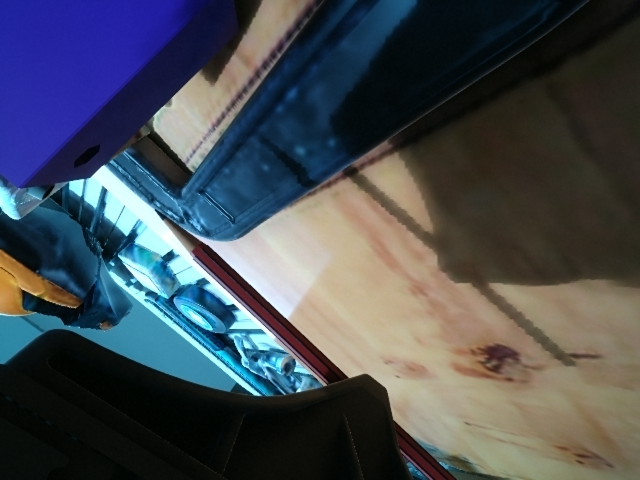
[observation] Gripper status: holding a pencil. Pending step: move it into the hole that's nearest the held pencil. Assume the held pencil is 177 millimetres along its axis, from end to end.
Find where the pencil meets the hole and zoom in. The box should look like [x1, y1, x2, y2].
[30, 90, 230, 290]
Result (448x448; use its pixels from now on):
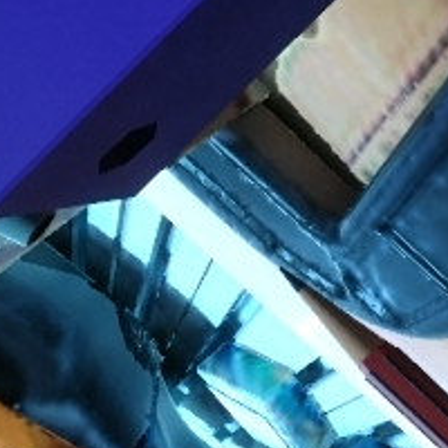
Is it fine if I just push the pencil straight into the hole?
Not yet. Tilt the pencil's back end 12° away from the camera, pivoting on its leading end. Shift the pencil 2.0 mm down in the image and 3.2 mm toward the camera. Then guide it straight in.
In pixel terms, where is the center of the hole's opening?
(128, 148)
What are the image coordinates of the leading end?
(280, 267)
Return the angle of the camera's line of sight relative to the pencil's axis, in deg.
74°
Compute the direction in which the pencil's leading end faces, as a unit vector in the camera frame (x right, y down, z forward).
[-0.71, -0.70, -0.08]
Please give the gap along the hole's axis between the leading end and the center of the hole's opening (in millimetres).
26.2 mm
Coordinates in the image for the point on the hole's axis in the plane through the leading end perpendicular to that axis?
(269, 275)
